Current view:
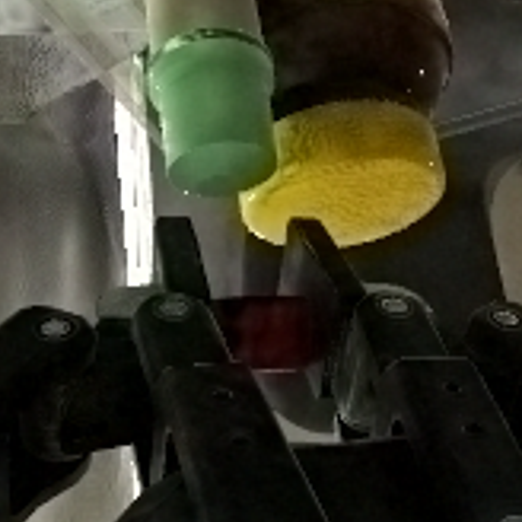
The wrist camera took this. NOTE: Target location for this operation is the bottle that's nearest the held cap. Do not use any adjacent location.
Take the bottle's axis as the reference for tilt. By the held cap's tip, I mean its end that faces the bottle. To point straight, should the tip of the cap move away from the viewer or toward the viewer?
away
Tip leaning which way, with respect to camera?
Toward the camera.
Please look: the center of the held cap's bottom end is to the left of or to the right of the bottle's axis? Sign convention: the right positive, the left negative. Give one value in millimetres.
1.9
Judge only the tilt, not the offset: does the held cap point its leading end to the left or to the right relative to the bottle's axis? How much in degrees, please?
right, 4 degrees
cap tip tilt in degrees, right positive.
4
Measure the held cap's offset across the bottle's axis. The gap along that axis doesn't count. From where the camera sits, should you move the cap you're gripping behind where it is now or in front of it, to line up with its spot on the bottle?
In front
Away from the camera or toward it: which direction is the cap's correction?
Toward the camera.
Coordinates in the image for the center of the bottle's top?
(223, 170)
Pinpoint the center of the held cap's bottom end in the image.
(248, 302)
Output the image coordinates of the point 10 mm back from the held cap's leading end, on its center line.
(249, 354)
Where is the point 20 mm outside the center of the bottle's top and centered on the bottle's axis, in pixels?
(233, 267)
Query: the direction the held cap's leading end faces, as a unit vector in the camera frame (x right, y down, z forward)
[0.00, -0.96, 0.27]
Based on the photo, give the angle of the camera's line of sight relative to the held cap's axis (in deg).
85 degrees
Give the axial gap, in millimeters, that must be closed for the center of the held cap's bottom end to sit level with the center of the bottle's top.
23.5 mm
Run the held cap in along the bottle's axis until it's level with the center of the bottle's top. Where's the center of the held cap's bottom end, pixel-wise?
(235, 193)
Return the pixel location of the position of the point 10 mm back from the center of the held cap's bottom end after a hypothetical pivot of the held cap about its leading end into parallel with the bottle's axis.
(253, 352)
